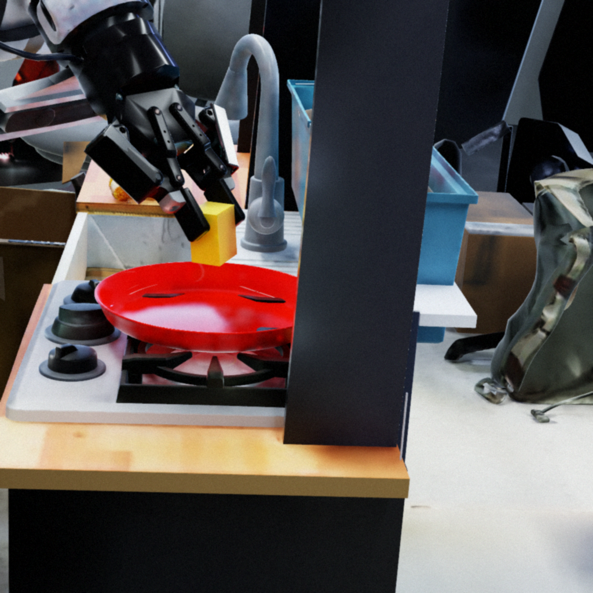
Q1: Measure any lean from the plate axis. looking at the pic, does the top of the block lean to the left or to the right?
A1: left
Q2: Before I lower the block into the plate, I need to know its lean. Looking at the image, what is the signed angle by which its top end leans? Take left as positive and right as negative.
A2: 6°
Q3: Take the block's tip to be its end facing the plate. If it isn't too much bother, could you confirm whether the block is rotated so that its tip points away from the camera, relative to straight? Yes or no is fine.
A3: No
